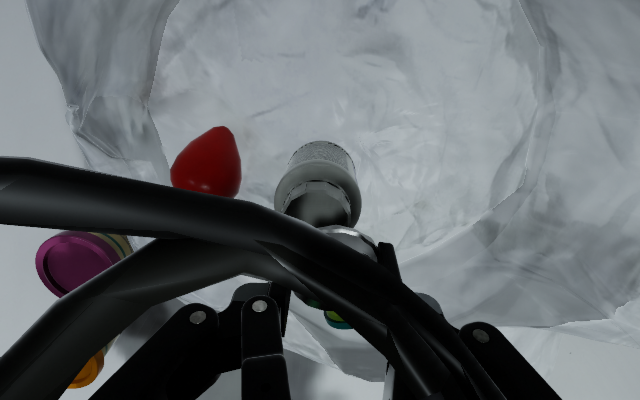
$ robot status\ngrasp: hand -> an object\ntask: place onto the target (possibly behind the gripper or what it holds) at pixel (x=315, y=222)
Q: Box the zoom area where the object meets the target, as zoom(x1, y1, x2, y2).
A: zoom(250, 150, 440, 340)
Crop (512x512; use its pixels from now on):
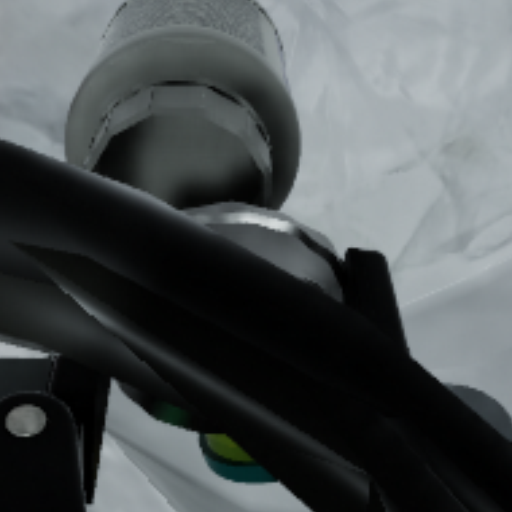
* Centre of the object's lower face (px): (230, 292)

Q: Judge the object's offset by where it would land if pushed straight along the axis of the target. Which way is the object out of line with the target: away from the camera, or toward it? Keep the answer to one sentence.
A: It is out of line away from the camera.

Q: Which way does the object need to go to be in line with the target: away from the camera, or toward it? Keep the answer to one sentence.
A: It needs to go toward the camera.
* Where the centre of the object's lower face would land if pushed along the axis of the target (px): (229, 260)
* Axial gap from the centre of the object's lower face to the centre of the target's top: 10.9 mm
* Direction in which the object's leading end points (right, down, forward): [0.06, -0.60, 0.80]
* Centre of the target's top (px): (176, 196)

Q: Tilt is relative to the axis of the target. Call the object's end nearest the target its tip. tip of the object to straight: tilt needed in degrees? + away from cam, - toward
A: +16°

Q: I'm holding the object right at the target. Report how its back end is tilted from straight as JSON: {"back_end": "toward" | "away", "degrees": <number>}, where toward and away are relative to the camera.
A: {"back_end": "away", "degrees": 16}
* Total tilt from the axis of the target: 16 degrees
